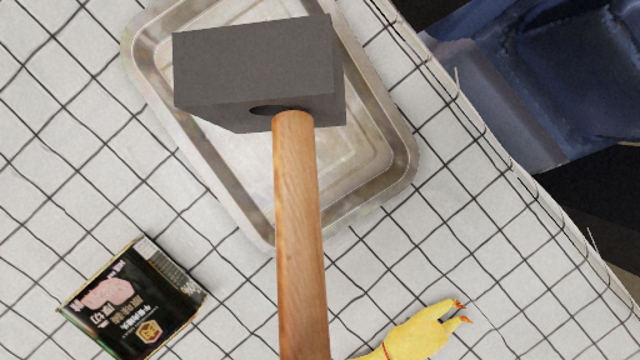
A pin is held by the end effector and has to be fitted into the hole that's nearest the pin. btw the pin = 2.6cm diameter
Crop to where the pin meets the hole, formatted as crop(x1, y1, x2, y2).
crop(190, 90, 380, 280)
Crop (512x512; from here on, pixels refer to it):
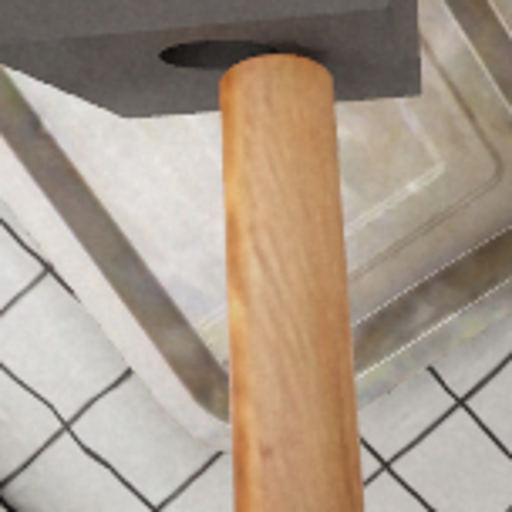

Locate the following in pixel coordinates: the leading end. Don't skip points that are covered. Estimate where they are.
[276, 82]

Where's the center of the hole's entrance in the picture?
[219, 55]

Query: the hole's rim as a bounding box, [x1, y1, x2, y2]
[158, 40, 278, 69]

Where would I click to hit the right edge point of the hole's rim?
[278, 54]

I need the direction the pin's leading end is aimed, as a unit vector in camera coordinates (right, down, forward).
[-0.07, -0.93, 0.35]

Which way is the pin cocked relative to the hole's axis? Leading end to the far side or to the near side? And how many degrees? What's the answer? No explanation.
far side, 18 degrees

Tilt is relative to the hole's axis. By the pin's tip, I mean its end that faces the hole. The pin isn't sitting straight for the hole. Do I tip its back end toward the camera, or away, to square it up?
Away
